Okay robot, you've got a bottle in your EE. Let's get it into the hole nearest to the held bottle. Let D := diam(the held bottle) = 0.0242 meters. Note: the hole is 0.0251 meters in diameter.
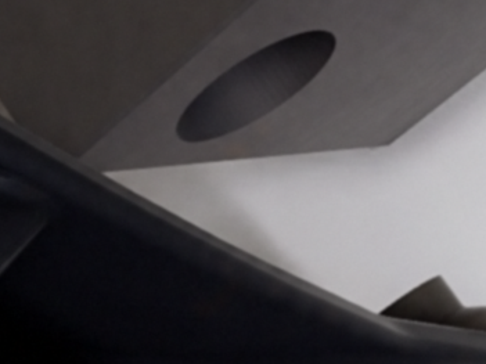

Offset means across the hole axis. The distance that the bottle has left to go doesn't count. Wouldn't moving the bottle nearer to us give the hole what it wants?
No
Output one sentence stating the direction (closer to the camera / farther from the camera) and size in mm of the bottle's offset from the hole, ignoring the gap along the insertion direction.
The bottle is 1.6 mm closer to the camera.
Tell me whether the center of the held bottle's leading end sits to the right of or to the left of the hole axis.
Left
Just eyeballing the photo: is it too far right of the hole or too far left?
It's too far left.
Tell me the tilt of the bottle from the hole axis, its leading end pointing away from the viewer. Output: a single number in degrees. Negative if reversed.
4
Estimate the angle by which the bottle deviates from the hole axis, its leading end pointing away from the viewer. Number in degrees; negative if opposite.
4
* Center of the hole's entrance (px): (258, 87)
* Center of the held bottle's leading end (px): (392, 311)
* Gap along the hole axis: 3.56 cm
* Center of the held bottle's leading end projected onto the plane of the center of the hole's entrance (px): (240, 94)
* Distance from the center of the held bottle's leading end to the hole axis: 0.30 cm
